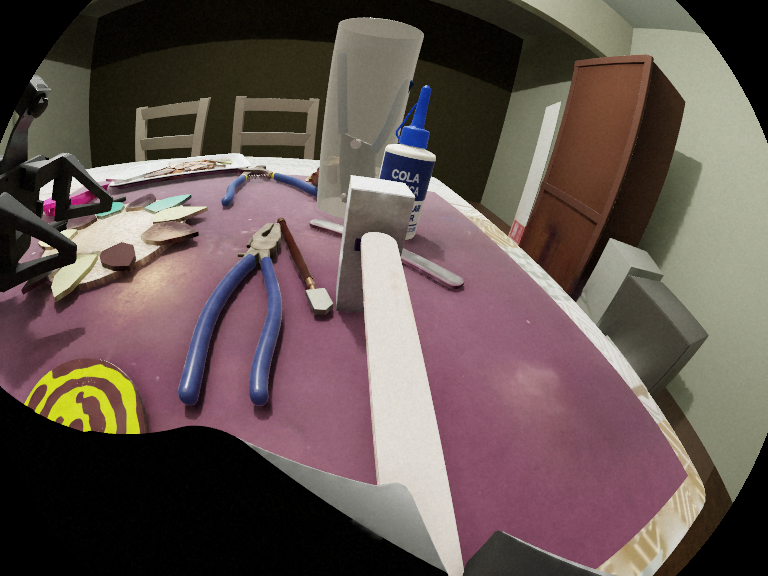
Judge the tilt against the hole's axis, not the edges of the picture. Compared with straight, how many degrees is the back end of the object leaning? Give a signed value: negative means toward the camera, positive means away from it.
+6°

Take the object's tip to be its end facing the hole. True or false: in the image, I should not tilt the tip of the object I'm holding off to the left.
False

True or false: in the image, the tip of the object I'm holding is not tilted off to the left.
True

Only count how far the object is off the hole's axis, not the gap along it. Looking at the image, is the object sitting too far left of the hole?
No

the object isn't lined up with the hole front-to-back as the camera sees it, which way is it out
forward, toward the camera

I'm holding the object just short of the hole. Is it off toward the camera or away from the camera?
It's off toward the camera.
